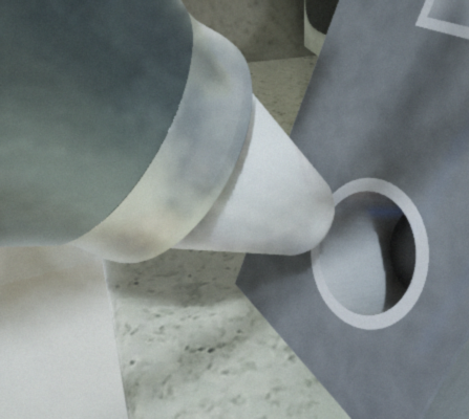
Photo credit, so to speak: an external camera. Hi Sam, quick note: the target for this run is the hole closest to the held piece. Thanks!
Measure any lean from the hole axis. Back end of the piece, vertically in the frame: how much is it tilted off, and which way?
15°, up
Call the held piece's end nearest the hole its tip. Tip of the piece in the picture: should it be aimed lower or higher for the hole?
higher
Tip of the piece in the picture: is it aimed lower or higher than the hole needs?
lower
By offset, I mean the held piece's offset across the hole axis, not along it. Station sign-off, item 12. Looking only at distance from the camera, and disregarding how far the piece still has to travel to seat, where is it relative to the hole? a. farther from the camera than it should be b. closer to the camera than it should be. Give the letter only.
b
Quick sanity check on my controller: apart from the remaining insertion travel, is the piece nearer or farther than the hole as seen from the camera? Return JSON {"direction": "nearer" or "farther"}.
{"direction": "nearer"}
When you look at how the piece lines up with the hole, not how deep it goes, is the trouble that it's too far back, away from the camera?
No
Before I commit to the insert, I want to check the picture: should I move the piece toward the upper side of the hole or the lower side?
Move it toward the lower side in the picture.
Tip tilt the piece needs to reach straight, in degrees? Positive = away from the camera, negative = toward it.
-9°
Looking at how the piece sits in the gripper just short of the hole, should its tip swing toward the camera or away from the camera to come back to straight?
Its tip should swing 9° toward the camera.
